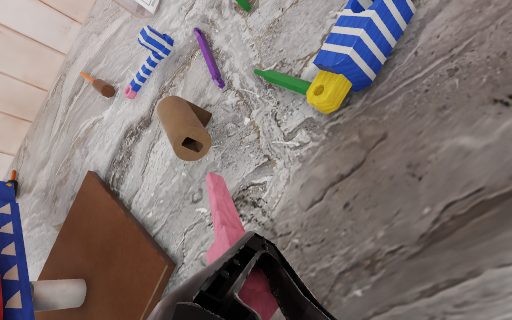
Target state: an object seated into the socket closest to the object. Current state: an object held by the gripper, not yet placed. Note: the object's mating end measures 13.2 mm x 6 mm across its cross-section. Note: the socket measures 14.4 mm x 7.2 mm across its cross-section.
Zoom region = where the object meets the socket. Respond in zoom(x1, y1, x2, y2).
zoom(110, 120, 260, 270)
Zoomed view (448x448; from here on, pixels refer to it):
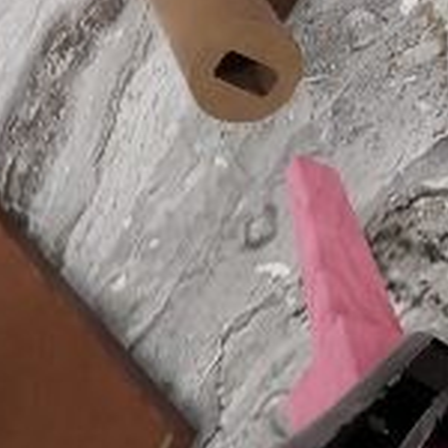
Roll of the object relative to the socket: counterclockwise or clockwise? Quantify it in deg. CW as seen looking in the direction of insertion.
Counterclockwise, 5°
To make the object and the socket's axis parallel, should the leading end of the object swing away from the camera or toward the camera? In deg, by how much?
Toward, 10°
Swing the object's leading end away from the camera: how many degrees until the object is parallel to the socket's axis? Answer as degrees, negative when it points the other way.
-10
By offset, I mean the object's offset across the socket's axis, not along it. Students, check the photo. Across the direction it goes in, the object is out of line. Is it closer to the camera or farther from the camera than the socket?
Farther
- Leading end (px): x=311, y=172
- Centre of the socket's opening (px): x=247, y=74
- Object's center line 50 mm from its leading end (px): x=357, y=330
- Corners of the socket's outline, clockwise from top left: x=228, y=48, x=282, y=73, x=265, y=99, x=211, y=75
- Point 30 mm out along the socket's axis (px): x=288, y=145
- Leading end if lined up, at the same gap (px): x=291, y=150
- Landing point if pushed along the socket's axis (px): x=265, y=95
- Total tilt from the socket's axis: 12°
